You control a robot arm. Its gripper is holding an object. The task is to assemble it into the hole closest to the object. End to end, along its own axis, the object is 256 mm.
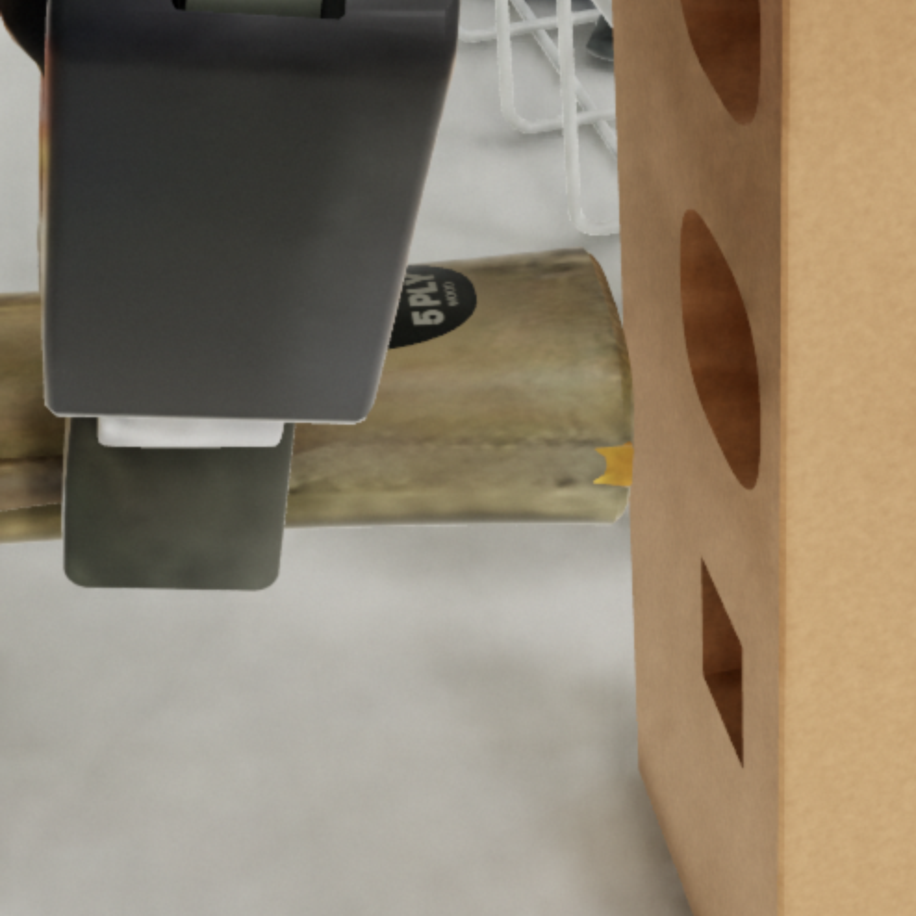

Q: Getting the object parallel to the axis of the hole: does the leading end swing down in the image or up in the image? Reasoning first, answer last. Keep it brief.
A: Leading end at (611, 383)
50 mm back along its center line: (159, 401)
If it were straight, that would be at (164, 453)
The difference has a component of 51.6 px up in the image
At about 9.2 px/mm, that's 51.6 / 9.2 = 5.6 mm
Its back end leans asin(5.6 / 50) = 6° that way, so its leading end points down in the image
Final answer: Up
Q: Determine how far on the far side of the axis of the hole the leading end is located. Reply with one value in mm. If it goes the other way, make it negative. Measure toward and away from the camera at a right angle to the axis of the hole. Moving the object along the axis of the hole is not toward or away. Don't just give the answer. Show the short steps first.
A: Leading end at (611, 383), hole at (718, 347)
Gap along the axis ≈ 13.4 mm
Pushed straight in, it lands at (727, 365)
Its miss has a component of 6.3 px closer to the camera
Scale that way ≈ 1.93 px/mm
Offset = 6.3 / 1.93 = 3.3 mm
Final answer: -3.3
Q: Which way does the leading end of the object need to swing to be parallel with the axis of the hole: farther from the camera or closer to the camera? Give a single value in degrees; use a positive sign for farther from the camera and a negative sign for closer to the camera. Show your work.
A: If it were straight, the object would be seen about 80° from end-on
It's seen about 81° from end-on
Its back end leans 81 - 80 = 1° farther from the camera, so its leading end points closer to the camera
Final answer: 1
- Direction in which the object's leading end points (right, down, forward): [0.99, -0.05, 0.14]
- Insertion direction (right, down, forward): [0.97, -0.16, 0.16]
